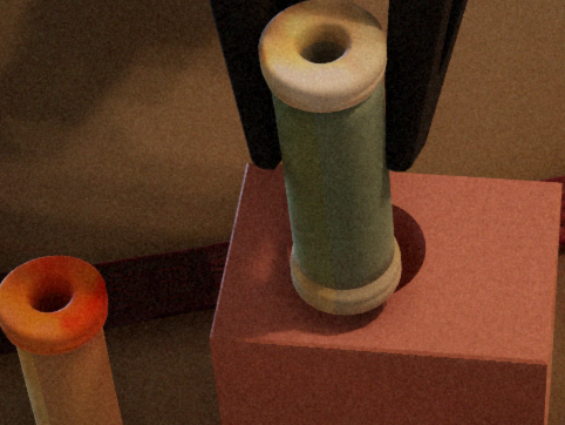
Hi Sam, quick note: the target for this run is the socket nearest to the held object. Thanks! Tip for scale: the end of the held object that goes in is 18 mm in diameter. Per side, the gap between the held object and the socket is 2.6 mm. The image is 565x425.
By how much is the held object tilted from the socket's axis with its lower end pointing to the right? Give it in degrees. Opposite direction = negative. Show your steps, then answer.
Lower end at (346, 273)
50 mm back along its center line: (325, 72)
If it were straight, that would be at (333, 51)
The difference has a component of 8.4 px to the left
At about 6.88 px/mm, that's 8.4 / 6.88 = 1.2 mm
Its top leans asin(1.2 / 50) = 1° that way, so its lower end points to the right
=> 1

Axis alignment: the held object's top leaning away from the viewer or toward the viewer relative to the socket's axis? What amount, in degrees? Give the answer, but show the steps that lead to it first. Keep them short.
Lower end at (346, 273)
50 mm back along its center line: (325, 72)
If it were straight, that would be at (333, 51)
The difference has a component of 20.2 px toward the viewer
At about 4.8 px/mm, that's 20.2 / 4.8 = 4.2 mm
Its top leans asin(4.2 / 50) = 5° that way, so its lower end points away from the viewer
=> toward, 5°

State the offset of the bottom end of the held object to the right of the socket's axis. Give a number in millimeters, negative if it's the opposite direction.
-1.9

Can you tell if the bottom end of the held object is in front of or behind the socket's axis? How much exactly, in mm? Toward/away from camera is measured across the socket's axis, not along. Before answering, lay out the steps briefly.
Lower end at (346, 273), socket at (356, 248)
Gap along the axis ≈ 4.1 mm
Pushed straight in, it lands at (347, 289)
Its miss has a component of 39.9 px toward the viewer
Scale that way ≈ 4.56 px/mm
Offset = 39.9 / 4.56 = 8.8 mm
=> in front, 8.8 mm
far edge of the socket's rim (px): (353, 197)
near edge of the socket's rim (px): (359, 302)
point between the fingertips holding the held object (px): (338, 160)
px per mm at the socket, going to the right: 5.9
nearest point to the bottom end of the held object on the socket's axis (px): (355, 232)
